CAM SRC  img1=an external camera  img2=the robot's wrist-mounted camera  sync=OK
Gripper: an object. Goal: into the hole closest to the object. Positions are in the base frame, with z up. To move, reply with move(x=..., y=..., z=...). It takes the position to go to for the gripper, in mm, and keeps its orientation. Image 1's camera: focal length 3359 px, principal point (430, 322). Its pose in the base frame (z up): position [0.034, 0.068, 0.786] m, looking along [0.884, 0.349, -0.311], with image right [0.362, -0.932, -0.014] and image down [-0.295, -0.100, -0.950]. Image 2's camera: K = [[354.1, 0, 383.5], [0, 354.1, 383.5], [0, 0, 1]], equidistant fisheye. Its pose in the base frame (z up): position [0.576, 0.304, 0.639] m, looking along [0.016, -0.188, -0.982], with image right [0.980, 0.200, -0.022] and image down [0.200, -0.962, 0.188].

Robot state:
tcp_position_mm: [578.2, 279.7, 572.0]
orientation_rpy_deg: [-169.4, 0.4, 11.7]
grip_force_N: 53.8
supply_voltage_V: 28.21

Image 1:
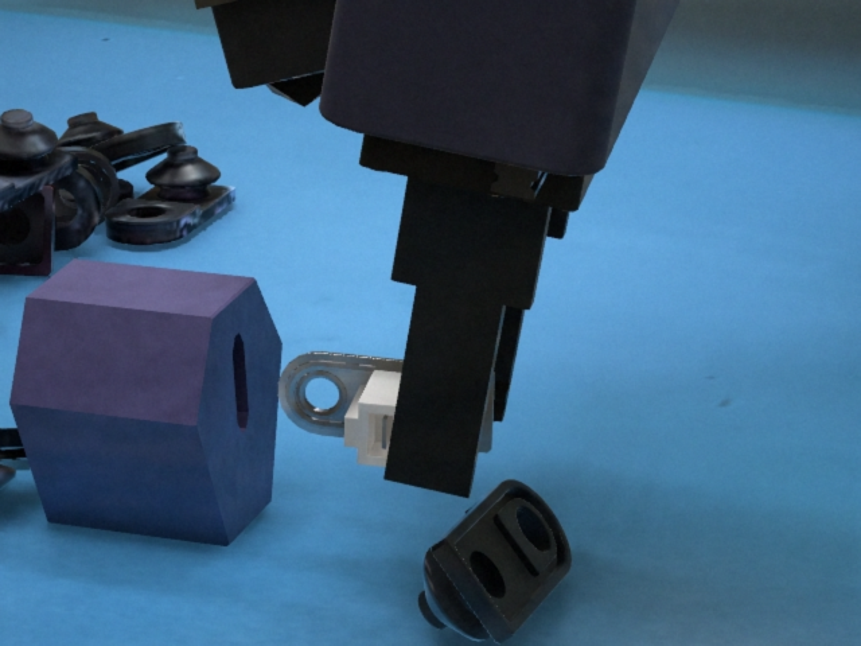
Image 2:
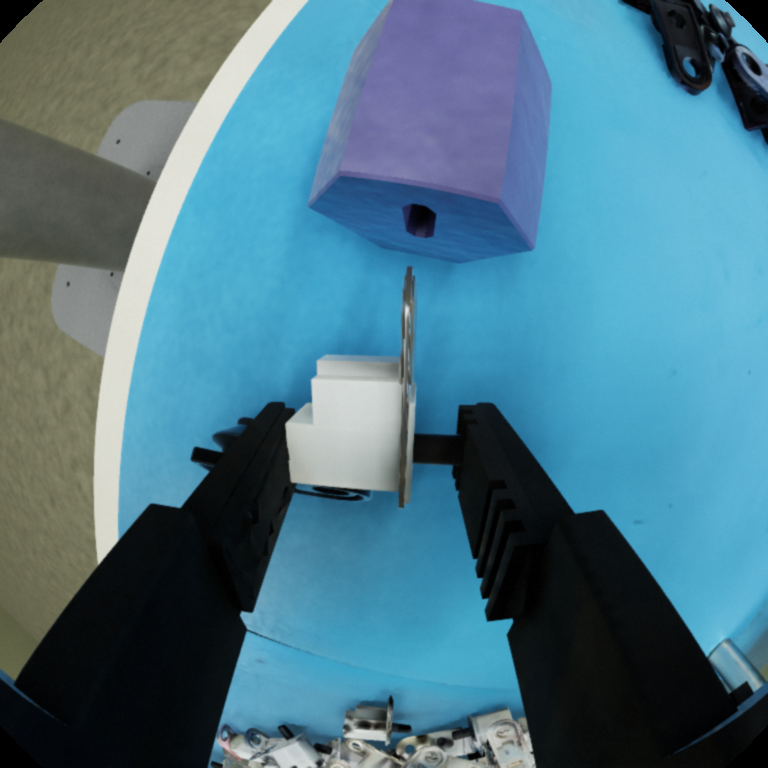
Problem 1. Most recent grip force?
53.8 N
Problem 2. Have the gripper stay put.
move(x=578.2, y=279.7, z=572.0)
